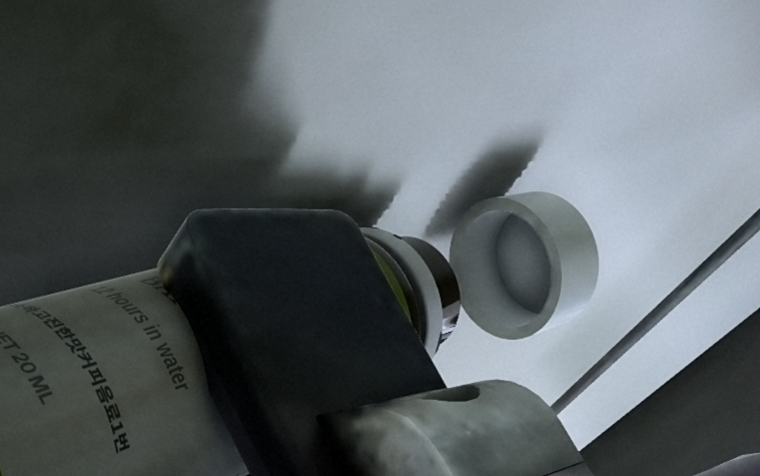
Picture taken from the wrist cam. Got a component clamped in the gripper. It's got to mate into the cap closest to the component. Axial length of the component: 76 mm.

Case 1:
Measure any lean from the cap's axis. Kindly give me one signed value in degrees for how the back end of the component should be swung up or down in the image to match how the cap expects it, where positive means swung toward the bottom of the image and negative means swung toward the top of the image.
-3°

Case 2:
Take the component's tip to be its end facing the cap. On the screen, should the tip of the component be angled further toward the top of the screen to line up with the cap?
No

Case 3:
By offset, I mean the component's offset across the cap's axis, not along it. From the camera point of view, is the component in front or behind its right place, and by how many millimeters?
Behind, 3.1 mm

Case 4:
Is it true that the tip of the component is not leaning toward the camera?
Yes

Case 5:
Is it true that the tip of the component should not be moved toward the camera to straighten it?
No

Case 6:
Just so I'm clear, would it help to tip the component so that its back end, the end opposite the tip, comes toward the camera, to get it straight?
No
